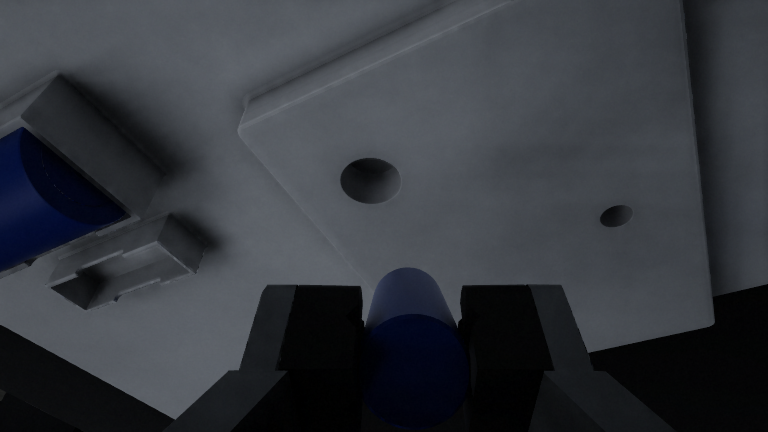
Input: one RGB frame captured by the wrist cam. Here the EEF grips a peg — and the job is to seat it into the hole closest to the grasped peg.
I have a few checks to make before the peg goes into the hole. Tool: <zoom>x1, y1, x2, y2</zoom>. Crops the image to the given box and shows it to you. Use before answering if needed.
<zoom>150, 12, 570, 432</zoom>
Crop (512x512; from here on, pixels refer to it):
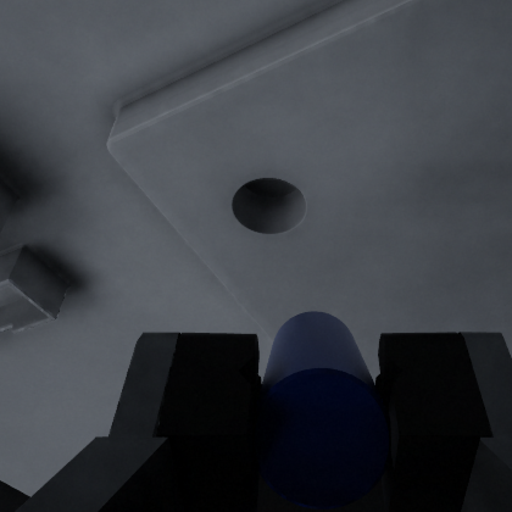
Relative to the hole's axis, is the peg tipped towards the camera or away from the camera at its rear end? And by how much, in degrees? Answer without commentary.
43° towards
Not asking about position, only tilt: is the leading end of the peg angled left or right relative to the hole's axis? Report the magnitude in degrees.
1° right
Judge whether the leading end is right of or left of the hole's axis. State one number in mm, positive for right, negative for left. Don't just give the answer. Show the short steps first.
Leading end at (314, 353), hole at (269, 207)
Gap along the axis ≈ 37.0 mm
Pushed straight in, it lands at (311, 221)
Its miss has a component of 42.8 px right
Scale that way ≈ 4.33 px/mm
Offset = 42.8 / 4.33 = 9.9 mm
Final answer: 9.9
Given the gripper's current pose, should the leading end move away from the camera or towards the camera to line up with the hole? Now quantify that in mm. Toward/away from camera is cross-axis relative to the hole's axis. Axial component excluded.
4.2 mm towards
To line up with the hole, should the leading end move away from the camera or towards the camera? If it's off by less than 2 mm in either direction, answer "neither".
towards
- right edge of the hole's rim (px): (306, 208)
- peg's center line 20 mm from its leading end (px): (316, 378)
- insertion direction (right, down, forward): [0.02, -0.71, 0.71]
